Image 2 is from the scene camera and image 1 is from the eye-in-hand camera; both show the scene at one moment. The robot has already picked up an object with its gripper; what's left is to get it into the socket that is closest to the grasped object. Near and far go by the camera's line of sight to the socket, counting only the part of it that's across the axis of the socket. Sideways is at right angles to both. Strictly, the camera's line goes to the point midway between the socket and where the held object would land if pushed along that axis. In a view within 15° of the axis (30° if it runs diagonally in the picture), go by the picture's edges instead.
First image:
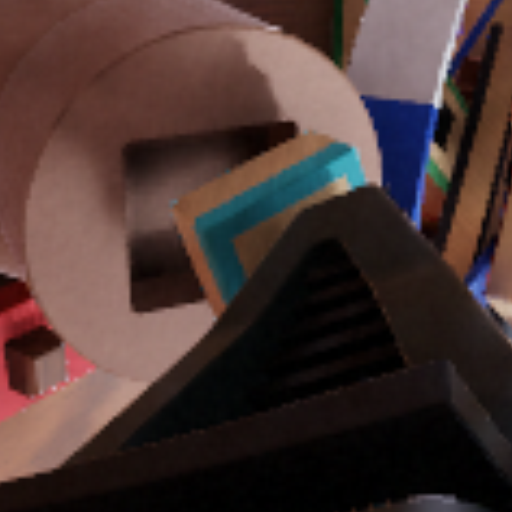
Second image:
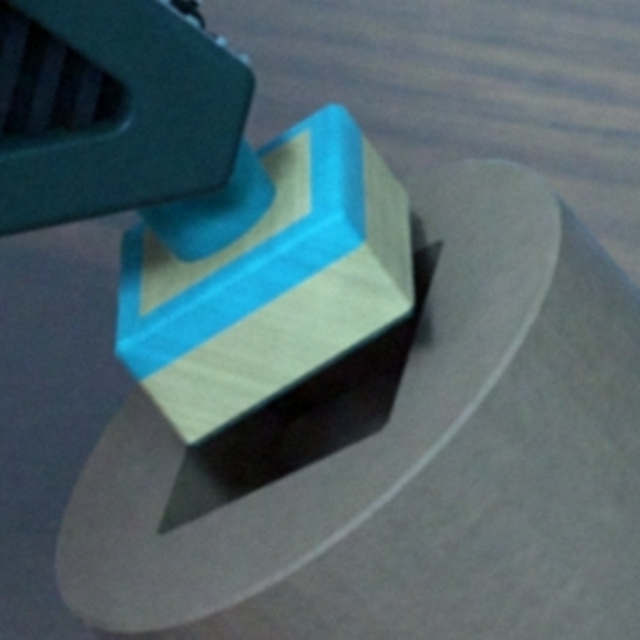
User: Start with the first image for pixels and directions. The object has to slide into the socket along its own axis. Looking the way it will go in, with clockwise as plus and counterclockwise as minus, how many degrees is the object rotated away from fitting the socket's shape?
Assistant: -18°
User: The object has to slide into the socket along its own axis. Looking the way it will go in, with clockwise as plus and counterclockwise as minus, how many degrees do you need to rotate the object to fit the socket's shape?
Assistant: +18°
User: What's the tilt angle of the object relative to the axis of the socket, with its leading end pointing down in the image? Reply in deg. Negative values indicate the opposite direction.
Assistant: 5
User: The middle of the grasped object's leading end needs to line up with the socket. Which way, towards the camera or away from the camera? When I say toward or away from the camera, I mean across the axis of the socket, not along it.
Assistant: Towards
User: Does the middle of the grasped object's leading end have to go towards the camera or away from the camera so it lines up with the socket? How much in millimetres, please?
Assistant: 6.0 mm towards
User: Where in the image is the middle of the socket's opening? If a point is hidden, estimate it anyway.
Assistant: (214, 217)
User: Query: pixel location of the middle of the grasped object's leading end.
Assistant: (267, 234)
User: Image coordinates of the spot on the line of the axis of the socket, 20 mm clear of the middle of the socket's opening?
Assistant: (258, 260)
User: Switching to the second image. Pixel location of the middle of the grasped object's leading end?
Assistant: (302, 323)
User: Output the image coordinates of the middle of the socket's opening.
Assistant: (301, 386)
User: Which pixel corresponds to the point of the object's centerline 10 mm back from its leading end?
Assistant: (254, 259)
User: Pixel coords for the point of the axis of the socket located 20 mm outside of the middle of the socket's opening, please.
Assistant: (195, 270)
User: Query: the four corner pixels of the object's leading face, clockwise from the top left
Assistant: (192, 332), (412, 197), (419, 314), (189, 454)
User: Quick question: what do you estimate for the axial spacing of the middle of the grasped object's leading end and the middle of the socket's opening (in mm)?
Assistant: 8.2
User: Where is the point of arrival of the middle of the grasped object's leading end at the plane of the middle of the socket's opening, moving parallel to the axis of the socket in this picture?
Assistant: (346, 371)
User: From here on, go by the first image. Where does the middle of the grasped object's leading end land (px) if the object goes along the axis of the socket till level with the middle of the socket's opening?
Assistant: (249, 218)
